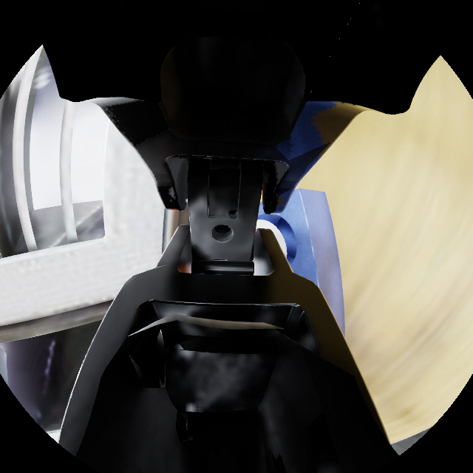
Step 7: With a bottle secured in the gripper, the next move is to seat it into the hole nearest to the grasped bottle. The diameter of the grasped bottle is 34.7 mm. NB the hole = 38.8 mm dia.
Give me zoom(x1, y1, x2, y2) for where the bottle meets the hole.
zoom(220, 200, 330, 310)
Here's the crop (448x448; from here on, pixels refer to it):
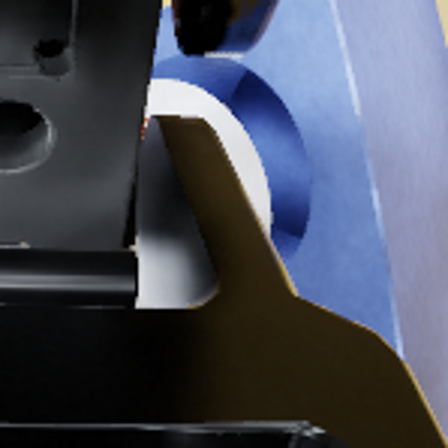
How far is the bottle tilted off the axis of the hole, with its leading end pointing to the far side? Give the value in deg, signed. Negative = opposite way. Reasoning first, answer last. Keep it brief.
Leading end at [175, 199]
10 mm back along its center line: [126, 214]
If it were straight, that would be at [130, 214]
The difference has a component of 3.9 px to the far side
At about 5.34 px/mm, that's 3.9 / 5.34 = 0.7 mm
Its back end leans asin(0.7 / 10) = 4° that way, so its leading end points to the near side
=> -4
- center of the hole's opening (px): [201, 177]
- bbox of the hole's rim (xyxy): [109, 52, 311, 297]
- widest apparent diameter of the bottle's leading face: 240 px
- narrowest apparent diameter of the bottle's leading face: 172 px
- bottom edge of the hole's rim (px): [238, 296]
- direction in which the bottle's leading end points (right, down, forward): [0.76, -0.16, 0.63]
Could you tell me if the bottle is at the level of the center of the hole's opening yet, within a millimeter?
no
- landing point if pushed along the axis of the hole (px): [213, 186]
